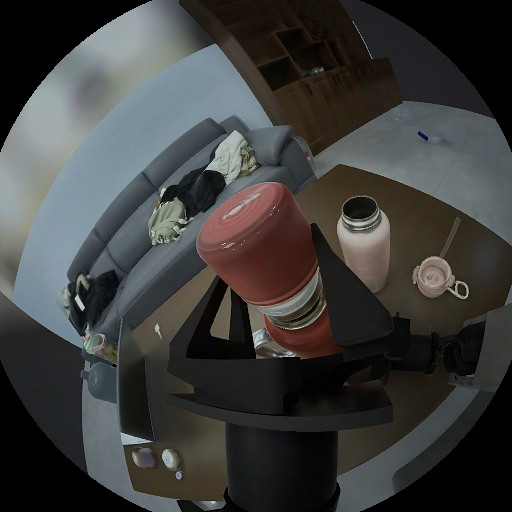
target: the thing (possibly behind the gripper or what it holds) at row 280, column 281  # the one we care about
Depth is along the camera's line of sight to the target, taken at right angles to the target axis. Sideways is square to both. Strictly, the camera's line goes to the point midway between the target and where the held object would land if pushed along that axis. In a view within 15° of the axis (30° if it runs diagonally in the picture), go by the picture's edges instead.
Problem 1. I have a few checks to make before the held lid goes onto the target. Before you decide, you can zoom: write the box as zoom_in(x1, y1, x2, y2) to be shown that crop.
zoom_in(160, 200, 340, 380)
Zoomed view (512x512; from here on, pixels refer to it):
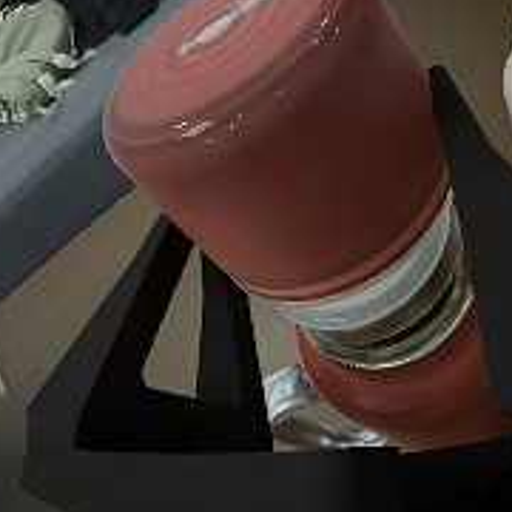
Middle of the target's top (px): (345, 227)
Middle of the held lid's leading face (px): (330, 187)
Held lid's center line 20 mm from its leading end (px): (290, 131)
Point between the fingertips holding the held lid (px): (314, 132)
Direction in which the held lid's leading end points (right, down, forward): [0.51, 0.64, 0.58]
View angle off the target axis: 40 degrees
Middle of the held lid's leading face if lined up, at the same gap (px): (330, 209)
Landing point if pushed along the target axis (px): (345, 206)
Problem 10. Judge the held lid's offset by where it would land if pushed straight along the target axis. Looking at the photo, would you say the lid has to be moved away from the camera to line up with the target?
No
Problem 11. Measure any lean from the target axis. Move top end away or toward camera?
toward
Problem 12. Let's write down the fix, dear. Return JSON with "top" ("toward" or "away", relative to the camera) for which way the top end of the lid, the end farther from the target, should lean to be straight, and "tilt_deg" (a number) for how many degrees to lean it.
{"top": "toward", "tilt_deg": 4}
